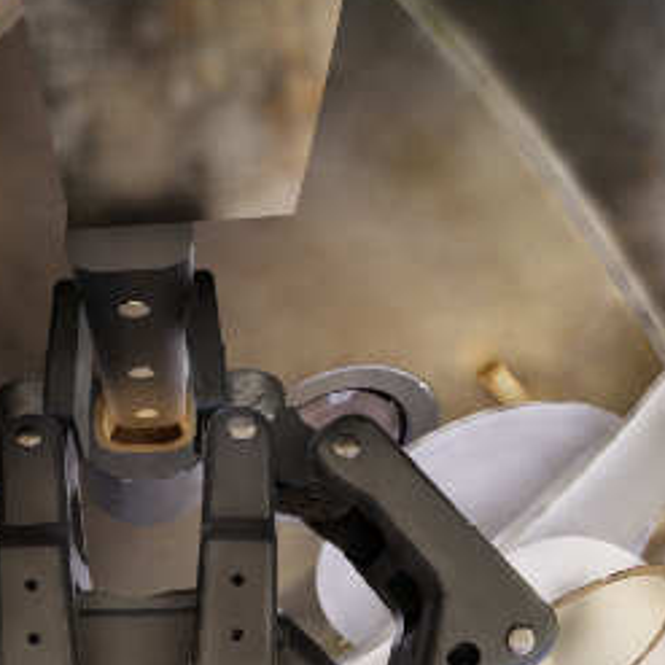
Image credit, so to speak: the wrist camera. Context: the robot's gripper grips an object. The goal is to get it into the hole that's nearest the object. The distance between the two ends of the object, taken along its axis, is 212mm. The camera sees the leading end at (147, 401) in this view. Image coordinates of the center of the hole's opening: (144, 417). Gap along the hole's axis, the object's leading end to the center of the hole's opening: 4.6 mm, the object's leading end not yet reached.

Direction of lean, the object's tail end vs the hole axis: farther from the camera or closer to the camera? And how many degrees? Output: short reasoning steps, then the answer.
If it were straight, the object would be seen about 32° from end-on
It's seen about 18° from end-on
Its tail end leans 32 - 18 = 14° closer to the camera, so its leading end points farther from the camera
=> closer, 14°

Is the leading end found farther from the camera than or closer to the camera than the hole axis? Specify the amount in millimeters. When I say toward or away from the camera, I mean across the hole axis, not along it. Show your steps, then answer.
Leading end at (147, 401), hole at (144, 417)
Gap along the axis ≈ 4.6 mm
Pushed straight in, it lands at (148, 407)
Its miss has a component of 9.0 px farther from the camera
Scale that way ≈ 2.3 px/mm
Offset = 9.0 / 2.3 = 3.9 mm
=> farther, 3.9 mm
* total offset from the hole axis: 4.2 mm
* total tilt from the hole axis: 14°
